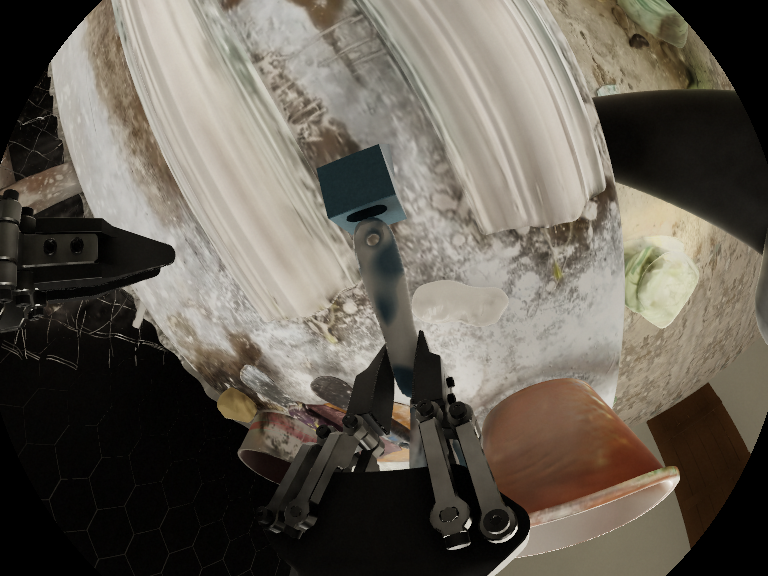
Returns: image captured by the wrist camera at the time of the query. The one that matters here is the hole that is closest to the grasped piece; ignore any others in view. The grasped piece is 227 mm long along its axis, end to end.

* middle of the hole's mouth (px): (366, 213)
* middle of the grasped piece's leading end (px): (367, 219)
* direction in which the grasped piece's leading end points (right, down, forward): [-0.28, -0.94, 0.18]
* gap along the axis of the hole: 3 mm
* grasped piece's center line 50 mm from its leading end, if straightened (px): (389, 297)
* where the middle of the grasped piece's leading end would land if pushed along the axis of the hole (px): (366, 215)
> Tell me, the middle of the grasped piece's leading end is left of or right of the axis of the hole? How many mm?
left, 1 mm
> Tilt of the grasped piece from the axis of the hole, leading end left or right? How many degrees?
left, 1°
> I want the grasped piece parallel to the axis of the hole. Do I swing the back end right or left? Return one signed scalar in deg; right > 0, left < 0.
-1
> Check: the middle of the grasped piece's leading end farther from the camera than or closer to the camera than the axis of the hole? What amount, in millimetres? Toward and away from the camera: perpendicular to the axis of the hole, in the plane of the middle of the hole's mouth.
farther, 2 mm
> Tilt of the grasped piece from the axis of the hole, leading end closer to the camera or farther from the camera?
farther
